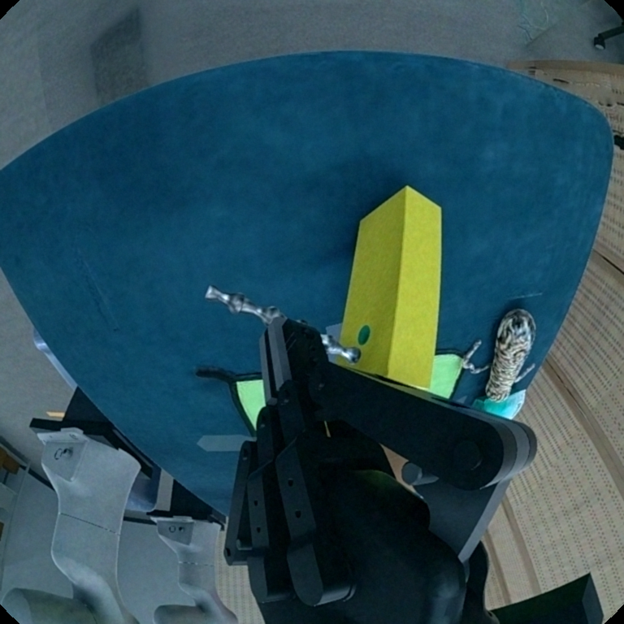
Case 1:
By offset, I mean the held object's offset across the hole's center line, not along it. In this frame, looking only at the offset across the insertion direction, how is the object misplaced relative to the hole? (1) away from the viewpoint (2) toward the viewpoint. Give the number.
2
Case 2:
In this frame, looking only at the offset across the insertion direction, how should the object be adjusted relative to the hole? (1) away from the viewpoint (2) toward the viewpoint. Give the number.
1
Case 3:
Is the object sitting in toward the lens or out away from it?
in
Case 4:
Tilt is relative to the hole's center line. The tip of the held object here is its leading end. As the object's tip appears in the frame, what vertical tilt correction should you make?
Tip tilted up
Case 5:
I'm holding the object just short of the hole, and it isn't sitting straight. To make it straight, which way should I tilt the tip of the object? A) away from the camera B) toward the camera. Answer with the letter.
B
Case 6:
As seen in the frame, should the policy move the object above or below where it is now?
Above
